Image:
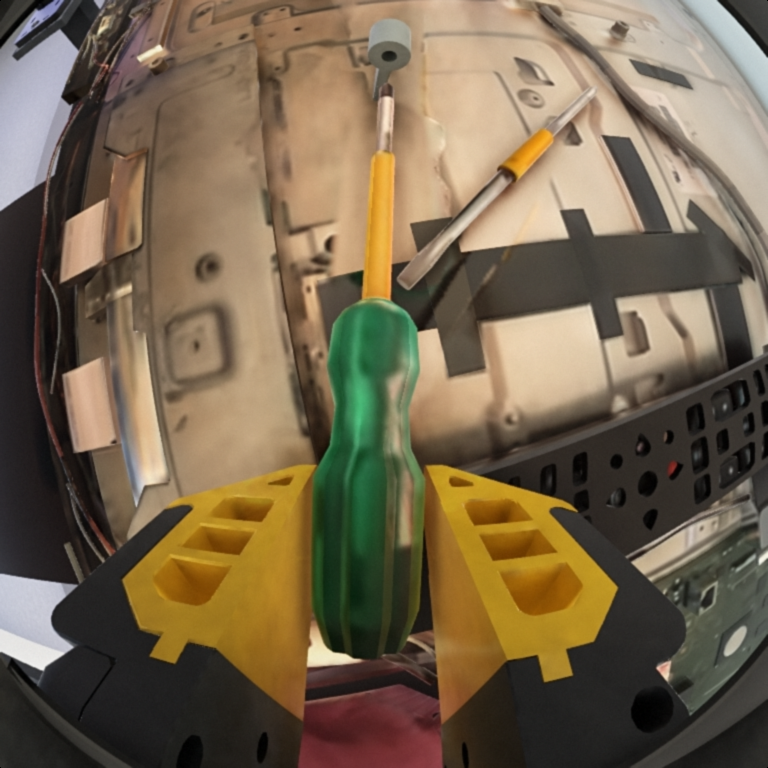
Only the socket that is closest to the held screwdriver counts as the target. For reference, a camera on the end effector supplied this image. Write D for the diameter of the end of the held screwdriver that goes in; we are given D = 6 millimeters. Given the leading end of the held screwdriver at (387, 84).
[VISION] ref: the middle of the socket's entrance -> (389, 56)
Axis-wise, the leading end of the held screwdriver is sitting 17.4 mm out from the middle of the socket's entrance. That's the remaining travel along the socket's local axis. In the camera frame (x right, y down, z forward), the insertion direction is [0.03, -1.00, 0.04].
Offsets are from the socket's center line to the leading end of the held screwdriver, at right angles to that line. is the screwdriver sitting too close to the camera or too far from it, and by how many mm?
too far from the camera, 3 mm

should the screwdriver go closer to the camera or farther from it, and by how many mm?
closer to the camera, 3 mm

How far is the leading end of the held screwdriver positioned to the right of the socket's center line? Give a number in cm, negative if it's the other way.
0.0

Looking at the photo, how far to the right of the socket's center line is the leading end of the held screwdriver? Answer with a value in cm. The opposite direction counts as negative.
0.0

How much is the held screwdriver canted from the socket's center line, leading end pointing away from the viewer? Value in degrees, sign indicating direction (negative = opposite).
10

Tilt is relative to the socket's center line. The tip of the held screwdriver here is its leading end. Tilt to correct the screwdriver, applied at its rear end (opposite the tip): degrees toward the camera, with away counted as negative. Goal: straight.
-10°

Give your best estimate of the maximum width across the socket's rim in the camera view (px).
16

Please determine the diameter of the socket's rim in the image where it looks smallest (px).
11

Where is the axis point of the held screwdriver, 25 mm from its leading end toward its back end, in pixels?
(385, 117)

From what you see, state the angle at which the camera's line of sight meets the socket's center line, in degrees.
38

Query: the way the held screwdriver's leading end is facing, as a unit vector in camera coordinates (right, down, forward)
[0.03, -0.98, 0.22]

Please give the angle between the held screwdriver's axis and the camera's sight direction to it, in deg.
32

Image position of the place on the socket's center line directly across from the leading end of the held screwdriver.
(388, 80)

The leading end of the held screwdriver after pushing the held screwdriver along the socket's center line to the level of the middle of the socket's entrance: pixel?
(388, 60)
